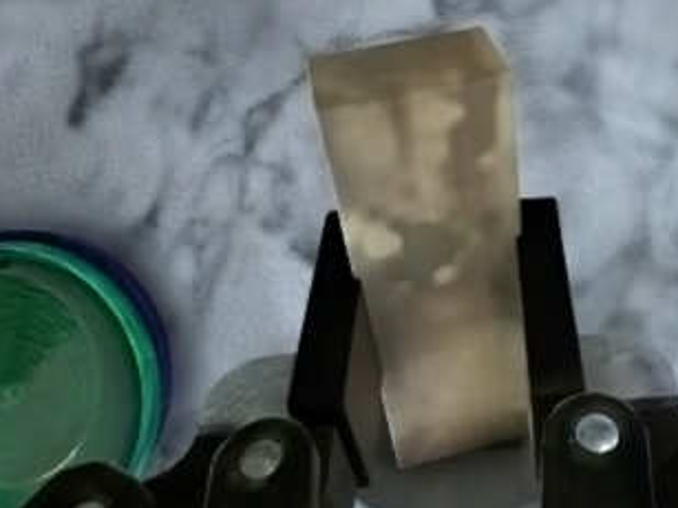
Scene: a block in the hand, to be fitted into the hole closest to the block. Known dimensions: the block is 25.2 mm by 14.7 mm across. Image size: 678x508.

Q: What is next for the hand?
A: Swing the block's back end 5.4° to the far side, pivoting on its leading end. Roll it 18.9° clockwise, as seen from its back end. Move the block 1 mm left and 3 mm to the far side. Then guide it straight in.
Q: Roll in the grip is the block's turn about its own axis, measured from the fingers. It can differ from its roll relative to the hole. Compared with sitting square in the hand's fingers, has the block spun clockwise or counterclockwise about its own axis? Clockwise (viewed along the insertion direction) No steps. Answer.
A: Counterclockwise
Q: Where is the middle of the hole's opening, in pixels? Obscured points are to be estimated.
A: (454, 415)
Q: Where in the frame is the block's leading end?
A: (458, 419)
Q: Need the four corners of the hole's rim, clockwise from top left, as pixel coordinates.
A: (394, 384), (525, 382), (522, 449), (378, 450)
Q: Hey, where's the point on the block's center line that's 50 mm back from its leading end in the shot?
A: (427, 213)
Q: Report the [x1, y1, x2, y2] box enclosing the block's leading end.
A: [386, 372, 534, 471]
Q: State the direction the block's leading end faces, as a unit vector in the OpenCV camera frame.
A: [0.07, 0.81, 0.59]
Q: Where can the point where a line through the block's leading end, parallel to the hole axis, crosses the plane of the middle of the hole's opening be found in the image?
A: (460, 426)
